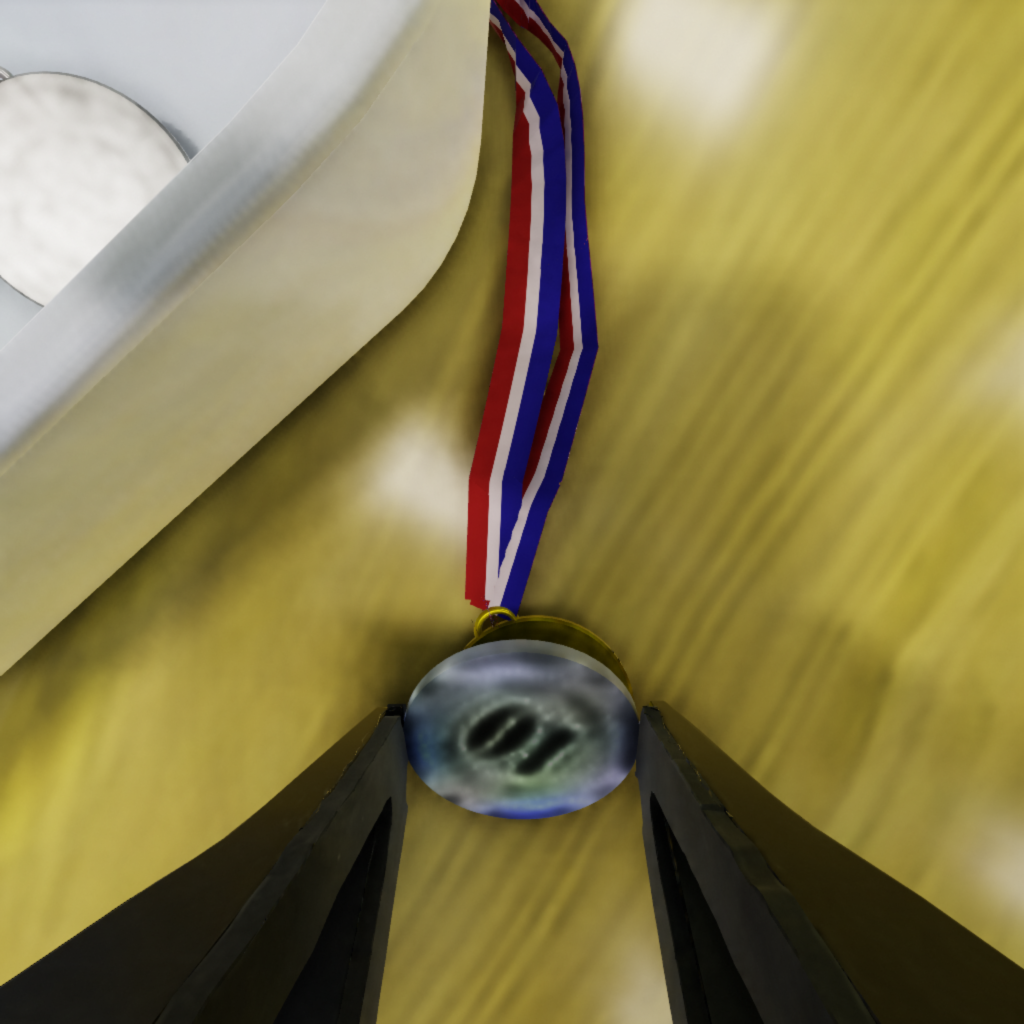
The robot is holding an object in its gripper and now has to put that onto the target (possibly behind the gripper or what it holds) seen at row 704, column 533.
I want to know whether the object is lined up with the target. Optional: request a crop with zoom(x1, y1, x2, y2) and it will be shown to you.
zoom(290, 500, 740, 950)
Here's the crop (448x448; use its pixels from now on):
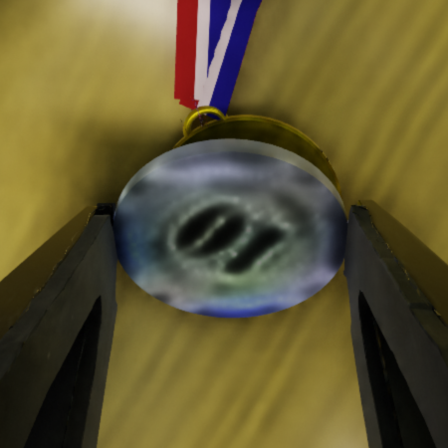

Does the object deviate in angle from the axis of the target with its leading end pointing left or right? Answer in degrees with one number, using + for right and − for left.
-1

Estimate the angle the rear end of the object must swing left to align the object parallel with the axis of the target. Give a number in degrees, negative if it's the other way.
+1

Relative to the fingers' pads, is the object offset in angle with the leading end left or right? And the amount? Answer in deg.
0°

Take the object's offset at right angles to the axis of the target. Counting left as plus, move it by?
-2.1 mm

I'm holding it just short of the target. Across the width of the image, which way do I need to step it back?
To the right.

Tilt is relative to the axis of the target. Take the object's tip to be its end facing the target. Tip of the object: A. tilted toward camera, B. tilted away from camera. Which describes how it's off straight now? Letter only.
A

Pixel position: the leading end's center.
[230, 227]

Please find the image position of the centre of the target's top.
[242, 204]

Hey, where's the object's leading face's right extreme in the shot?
[345, 230]

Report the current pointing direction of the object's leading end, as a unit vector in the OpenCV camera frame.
[0.02, -0.45, 0.89]

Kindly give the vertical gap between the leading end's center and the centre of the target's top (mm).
8.7 mm

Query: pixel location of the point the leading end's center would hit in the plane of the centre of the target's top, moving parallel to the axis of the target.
[231, 204]
